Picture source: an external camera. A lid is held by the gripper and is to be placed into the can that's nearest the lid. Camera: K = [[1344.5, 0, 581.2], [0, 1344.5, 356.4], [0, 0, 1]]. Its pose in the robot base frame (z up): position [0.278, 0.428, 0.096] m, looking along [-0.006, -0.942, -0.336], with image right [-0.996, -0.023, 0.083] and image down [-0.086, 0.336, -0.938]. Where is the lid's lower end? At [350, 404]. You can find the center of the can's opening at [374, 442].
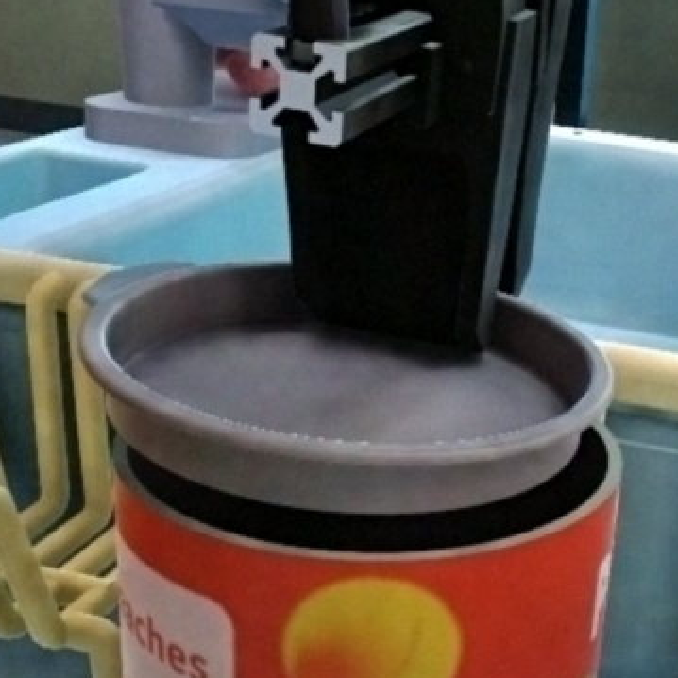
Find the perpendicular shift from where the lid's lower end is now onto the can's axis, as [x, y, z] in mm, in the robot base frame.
[-3.4, 1.5, 0.0]
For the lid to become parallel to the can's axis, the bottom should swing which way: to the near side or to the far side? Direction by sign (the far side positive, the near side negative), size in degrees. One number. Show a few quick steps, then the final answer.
Bottom at [350, 404]
10 mm back along its center line: [357, 331]
If it were straight, that would be at [353, 330]
The difference has a component of 0.5 px to the near side
At about 2.62 px/mm, that's 0.5 / 2.62 = 0.2 mm
Its top leans asin(0.2 / 10) = 1° that way, so its bottom points to the far side
Final answer: -1
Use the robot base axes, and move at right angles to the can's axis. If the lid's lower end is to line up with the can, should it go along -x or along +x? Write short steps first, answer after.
Move right ≈ 3.1 mm, along [-0.99, -0.16, 0.00]
Move to the far side ≈ -2.1 mm, along [0.16, -0.99, 0.00]
x: 3.1 × -0.99 + -2.1 × 0.16 = -3.4 mm
Final answer: -x
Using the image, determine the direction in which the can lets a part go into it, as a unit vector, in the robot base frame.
[0.00, 0.00, -1.00]
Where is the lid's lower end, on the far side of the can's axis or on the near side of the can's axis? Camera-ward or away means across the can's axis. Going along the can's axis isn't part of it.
Far side
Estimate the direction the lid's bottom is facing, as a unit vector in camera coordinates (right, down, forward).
[-0.15, 0.93, 0.34]
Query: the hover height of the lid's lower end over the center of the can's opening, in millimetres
4.2
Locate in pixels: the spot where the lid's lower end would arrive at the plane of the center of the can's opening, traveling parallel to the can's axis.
[350, 434]
